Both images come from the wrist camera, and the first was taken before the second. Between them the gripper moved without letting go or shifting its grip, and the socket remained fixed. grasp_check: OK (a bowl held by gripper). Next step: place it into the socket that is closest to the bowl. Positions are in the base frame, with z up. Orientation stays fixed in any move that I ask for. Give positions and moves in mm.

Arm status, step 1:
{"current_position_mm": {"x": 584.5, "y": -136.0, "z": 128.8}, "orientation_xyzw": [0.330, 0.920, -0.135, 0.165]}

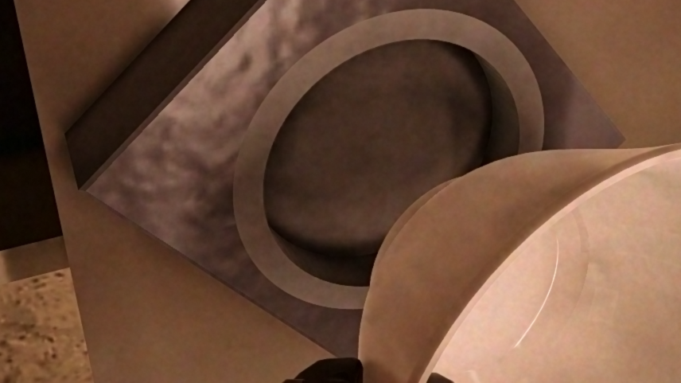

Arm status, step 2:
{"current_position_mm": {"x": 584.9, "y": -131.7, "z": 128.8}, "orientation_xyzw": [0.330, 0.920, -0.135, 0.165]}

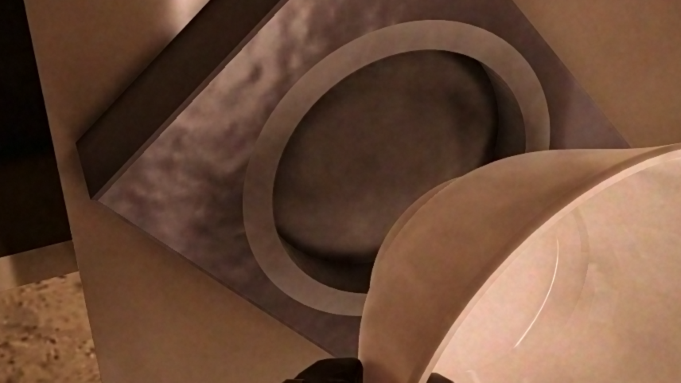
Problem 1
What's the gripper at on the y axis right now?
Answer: -131.7

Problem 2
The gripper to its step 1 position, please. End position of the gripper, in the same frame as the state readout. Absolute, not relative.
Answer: {"x": 584.5, "y": -136.0, "z": 128.8}
